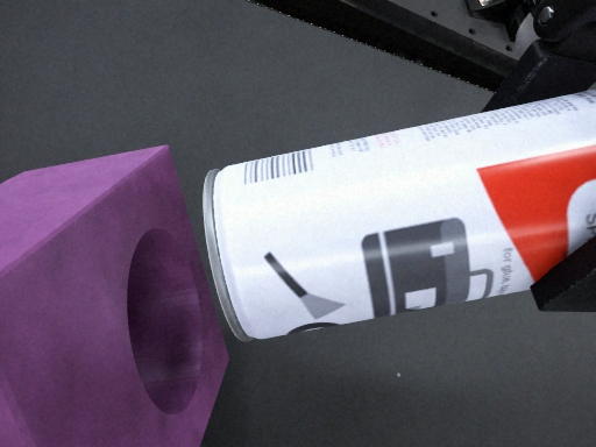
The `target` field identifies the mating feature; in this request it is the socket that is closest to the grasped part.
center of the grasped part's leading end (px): (228, 255)
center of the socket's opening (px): (170, 318)
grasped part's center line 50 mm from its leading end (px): (393, 223)
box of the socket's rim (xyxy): [127, 228, 202, 414]
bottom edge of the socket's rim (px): (182, 411)
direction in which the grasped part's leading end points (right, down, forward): [-0.98, 0.19, 0.08]
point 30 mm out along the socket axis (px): (269, 304)
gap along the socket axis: 19 mm
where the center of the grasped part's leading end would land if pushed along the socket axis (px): (170, 264)
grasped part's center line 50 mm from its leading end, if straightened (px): (395, 229)

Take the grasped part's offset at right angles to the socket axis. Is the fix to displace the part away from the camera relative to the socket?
No

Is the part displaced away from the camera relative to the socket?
Yes

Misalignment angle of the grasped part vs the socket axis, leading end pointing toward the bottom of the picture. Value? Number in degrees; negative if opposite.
+2

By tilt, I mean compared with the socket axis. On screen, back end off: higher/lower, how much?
Higher, 2°

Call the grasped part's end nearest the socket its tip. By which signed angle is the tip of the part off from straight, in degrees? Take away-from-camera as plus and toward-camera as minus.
-4°
